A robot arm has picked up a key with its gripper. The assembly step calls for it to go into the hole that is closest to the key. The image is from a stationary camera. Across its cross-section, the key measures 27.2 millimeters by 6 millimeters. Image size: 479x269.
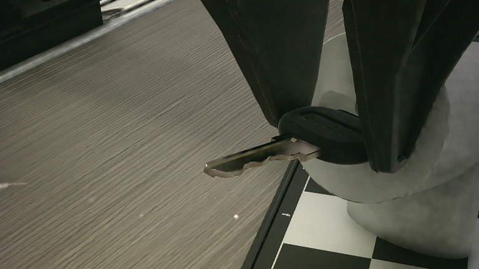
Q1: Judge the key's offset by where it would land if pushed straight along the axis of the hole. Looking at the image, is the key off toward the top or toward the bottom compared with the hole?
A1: It's off toward the bottom of the image.

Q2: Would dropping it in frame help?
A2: No

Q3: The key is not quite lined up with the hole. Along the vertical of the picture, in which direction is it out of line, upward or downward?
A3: Downward

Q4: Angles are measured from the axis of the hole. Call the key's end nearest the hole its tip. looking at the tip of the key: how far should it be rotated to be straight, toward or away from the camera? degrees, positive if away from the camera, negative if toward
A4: +3.3°

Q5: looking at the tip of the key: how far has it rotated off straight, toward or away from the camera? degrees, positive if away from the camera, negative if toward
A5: -3.3°

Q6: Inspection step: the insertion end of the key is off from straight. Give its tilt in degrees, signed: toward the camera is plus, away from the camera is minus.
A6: 3.3°

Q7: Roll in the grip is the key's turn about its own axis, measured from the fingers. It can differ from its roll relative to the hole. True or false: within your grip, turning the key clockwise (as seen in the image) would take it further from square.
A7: True

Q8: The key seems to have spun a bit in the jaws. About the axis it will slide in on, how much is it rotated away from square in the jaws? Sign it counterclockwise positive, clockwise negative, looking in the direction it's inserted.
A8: -5.1°

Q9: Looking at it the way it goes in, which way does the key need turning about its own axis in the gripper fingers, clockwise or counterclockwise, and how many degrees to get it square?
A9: 5.1° counterclockwise

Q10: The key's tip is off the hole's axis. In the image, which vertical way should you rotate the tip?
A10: Down

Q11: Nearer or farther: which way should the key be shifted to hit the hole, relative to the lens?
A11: Farther

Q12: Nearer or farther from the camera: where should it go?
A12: farther

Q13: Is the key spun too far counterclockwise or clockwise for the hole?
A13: Clockwise
